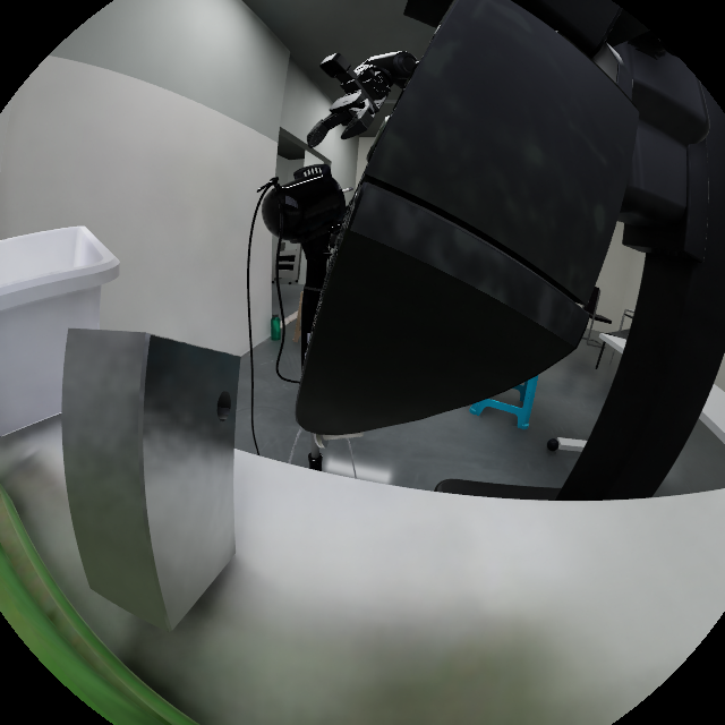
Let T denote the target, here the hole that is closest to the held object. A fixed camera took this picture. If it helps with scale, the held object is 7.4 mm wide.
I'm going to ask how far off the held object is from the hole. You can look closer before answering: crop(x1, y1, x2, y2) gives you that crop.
crop(170, 330, 360, 520)
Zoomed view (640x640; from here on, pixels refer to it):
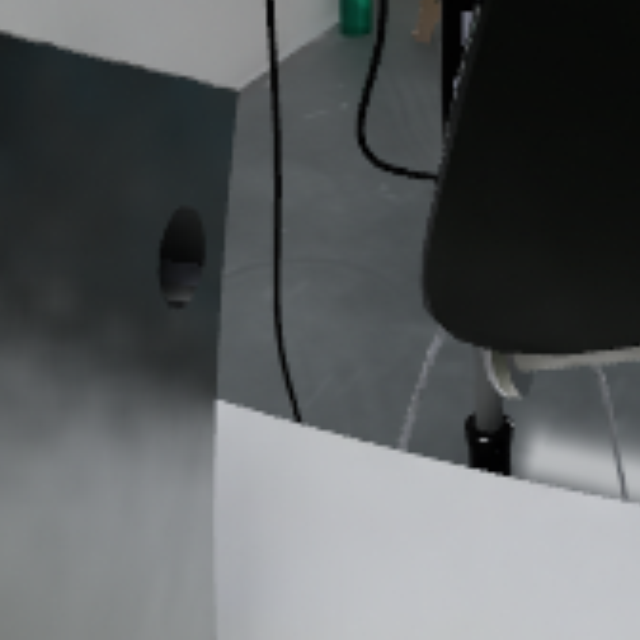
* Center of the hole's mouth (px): (182, 257)
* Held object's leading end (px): (491, 347)
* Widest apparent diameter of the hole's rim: 106 px
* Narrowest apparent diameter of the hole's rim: 45 px
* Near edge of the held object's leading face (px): (475, 348)
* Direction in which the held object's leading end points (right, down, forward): [-0.98, 0.14, 0.12]
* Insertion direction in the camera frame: [-1.00, -0.09, 0.02]
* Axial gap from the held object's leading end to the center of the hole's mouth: 26 mm
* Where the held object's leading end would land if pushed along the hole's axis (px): (162, 300)
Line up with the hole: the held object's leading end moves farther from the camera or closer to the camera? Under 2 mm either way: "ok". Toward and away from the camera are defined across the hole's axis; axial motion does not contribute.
Farther
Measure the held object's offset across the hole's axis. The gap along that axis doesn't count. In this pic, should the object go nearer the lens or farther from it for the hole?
Farther
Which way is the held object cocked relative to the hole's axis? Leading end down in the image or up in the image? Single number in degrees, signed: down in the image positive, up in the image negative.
11
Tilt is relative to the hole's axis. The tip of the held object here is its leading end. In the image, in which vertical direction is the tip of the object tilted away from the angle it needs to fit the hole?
Down
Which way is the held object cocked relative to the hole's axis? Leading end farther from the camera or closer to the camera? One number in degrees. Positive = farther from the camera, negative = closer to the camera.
9
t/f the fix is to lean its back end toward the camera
false
